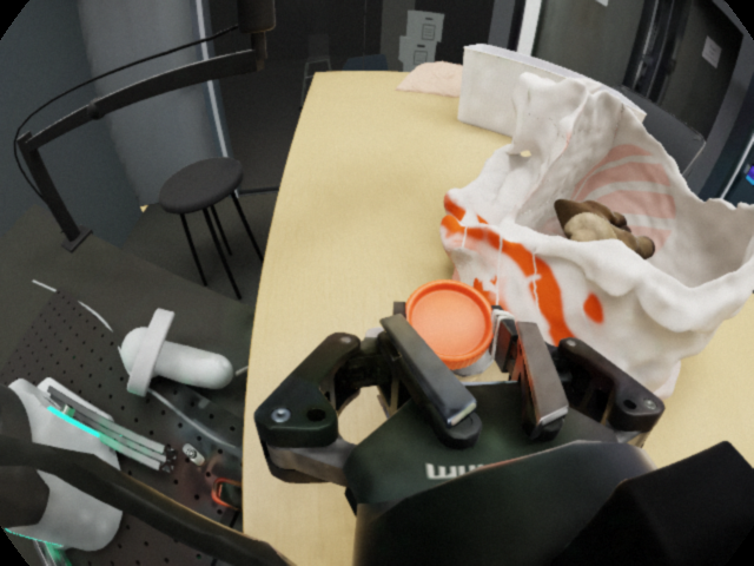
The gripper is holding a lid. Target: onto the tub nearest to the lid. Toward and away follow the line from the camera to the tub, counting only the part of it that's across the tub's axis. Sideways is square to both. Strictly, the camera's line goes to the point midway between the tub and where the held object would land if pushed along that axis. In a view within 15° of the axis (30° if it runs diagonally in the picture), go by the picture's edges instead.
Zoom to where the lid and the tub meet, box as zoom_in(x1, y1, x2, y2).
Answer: zoom_in(340, 220, 550, 430)
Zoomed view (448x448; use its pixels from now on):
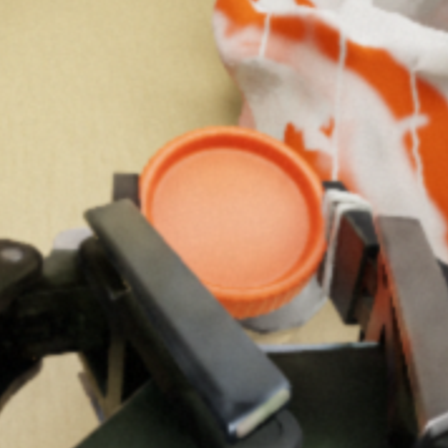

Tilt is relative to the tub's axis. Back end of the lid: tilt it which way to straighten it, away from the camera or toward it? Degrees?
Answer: Away from the camera, 5°

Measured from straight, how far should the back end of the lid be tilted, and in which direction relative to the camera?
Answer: 5°, away from the camera

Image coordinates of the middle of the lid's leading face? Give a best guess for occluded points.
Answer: (227, 225)

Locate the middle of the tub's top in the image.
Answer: (259, 260)

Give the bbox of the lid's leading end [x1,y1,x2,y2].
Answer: [128, 144, 322, 319]

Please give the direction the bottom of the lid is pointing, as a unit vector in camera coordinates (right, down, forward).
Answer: [0.01, 0.59, 0.81]

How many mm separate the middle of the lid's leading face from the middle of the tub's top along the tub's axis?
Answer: 17 mm

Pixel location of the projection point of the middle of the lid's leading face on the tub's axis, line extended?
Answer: (276, 228)

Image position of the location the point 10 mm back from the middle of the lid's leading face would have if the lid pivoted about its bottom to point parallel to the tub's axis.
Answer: (236, 203)

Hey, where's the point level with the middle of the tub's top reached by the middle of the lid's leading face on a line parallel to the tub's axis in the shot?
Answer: (213, 258)
